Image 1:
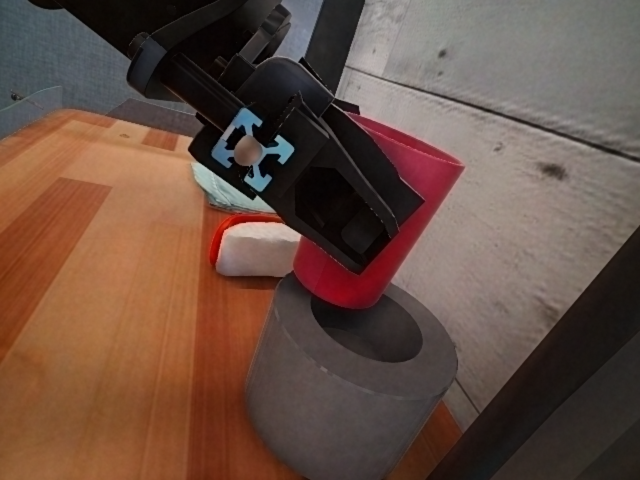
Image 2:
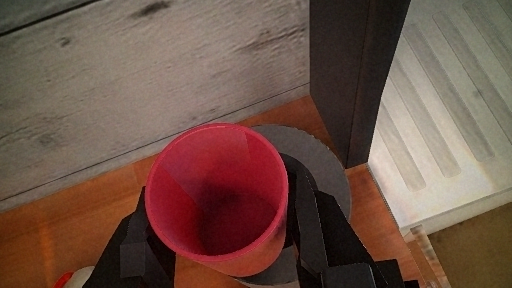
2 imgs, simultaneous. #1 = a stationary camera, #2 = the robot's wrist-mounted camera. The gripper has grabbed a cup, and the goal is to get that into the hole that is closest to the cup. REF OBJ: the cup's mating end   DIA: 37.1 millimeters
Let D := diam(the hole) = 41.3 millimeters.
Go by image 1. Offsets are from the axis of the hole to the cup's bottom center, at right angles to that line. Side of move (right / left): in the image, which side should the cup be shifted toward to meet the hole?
Right
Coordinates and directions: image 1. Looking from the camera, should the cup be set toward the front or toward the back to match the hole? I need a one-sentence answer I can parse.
It should be set toward the front.
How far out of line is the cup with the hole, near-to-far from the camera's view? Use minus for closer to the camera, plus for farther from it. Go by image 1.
+6.7 mm
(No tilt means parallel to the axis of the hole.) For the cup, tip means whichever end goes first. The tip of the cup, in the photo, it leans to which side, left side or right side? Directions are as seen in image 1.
left
